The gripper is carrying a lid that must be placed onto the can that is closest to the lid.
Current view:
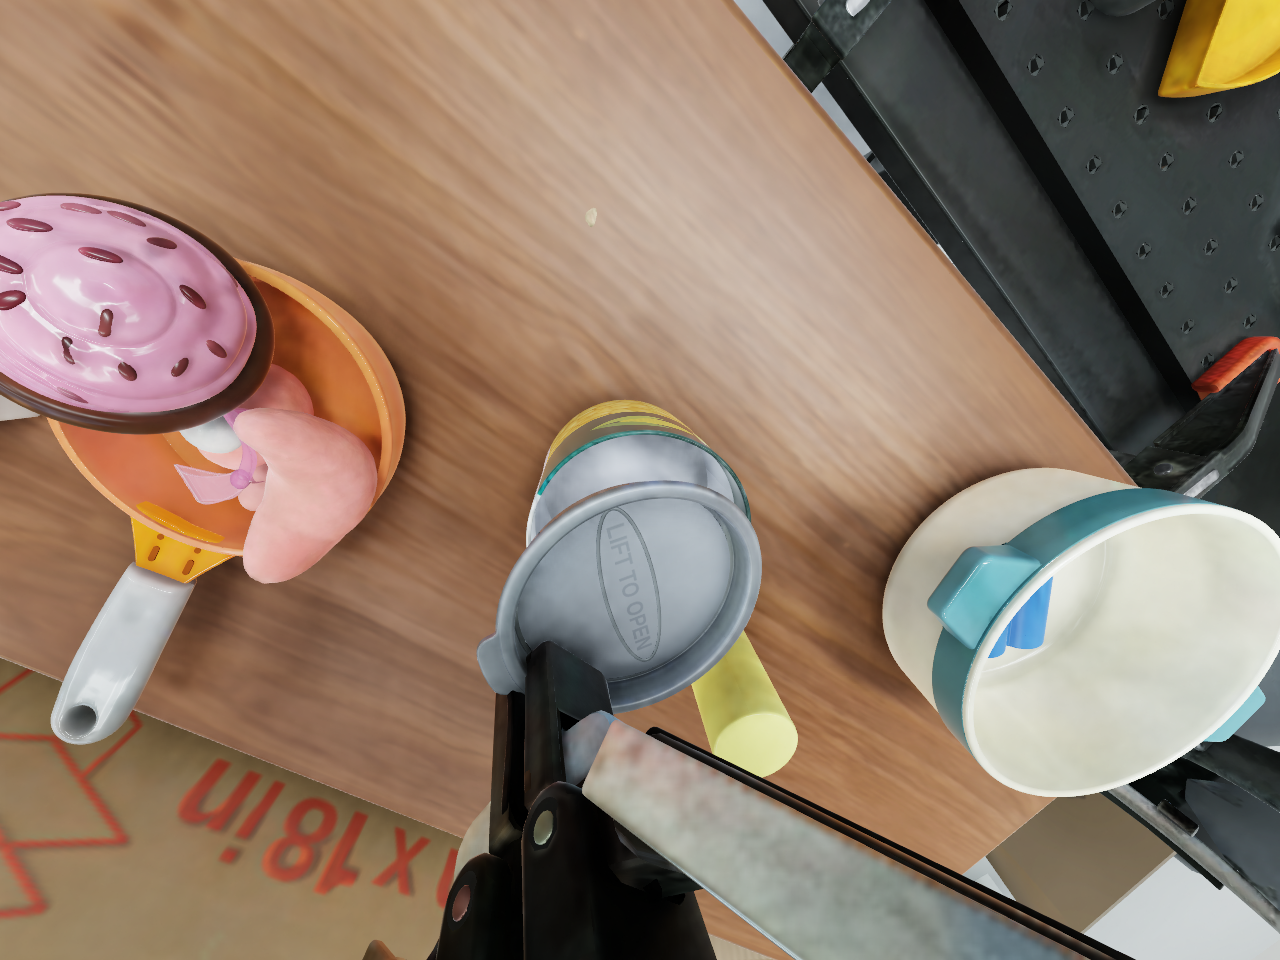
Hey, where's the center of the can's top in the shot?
[641, 540]

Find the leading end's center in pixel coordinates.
[630, 588]

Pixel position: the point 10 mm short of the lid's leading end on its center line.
[643, 613]

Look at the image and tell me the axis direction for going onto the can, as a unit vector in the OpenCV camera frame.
[-0.12, -0.31, 0.94]

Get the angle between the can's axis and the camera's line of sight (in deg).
27

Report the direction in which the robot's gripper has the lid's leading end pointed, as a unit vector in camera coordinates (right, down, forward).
[-0.32, -0.38, 0.87]

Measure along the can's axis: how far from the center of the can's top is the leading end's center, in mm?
16 mm

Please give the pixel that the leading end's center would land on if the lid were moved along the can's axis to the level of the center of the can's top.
[624, 558]

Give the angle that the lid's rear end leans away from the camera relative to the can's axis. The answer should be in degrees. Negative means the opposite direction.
8

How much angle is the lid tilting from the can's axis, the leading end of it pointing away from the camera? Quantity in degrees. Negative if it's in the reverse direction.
-8

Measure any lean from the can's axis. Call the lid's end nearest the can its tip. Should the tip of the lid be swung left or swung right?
It should be swung right.

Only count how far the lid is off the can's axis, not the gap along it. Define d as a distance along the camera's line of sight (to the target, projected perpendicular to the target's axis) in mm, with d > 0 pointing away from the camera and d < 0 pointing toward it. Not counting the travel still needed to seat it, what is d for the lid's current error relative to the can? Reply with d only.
4
